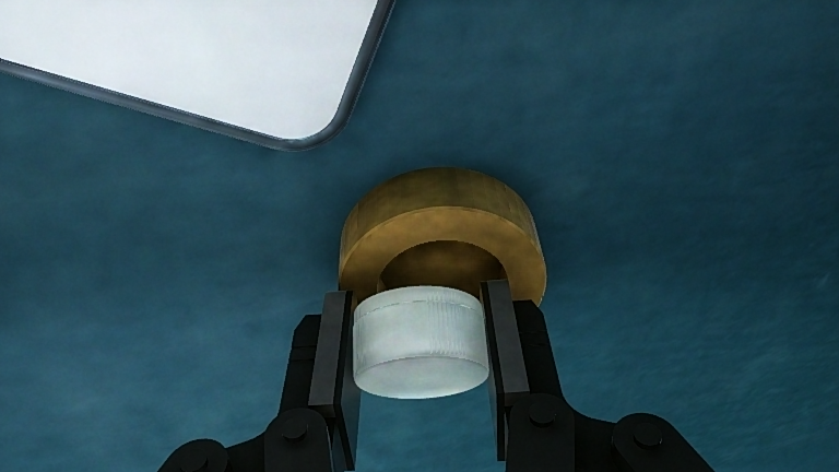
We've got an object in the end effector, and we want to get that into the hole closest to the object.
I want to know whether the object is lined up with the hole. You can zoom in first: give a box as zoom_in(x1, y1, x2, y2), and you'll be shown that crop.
zoom_in(270, 120, 560, 410)
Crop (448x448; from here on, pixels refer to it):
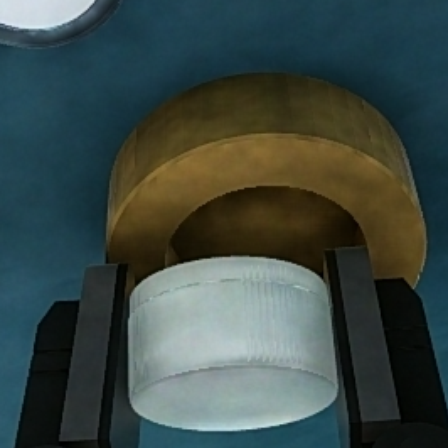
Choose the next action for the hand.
Tilt the object's back end 21 degrees toward the camera, pivoting on its leading end. Move the object 0.0064 m right and 0.0005 m away from the camera. Then slide it straight in.
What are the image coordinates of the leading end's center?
[228, 297]
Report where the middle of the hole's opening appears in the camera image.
[266, 263]
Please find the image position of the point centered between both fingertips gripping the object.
[231, 325]
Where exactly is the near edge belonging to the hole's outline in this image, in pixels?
[262, 186]
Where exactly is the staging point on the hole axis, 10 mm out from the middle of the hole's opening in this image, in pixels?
[270, 309]
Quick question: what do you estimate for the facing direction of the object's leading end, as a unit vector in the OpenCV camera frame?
[-0.05, -0.87, 0.48]
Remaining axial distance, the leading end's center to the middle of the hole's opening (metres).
0.0075 m
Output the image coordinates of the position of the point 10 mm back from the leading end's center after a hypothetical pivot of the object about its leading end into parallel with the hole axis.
[231, 346]
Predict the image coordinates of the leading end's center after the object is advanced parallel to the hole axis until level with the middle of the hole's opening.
[226, 263]
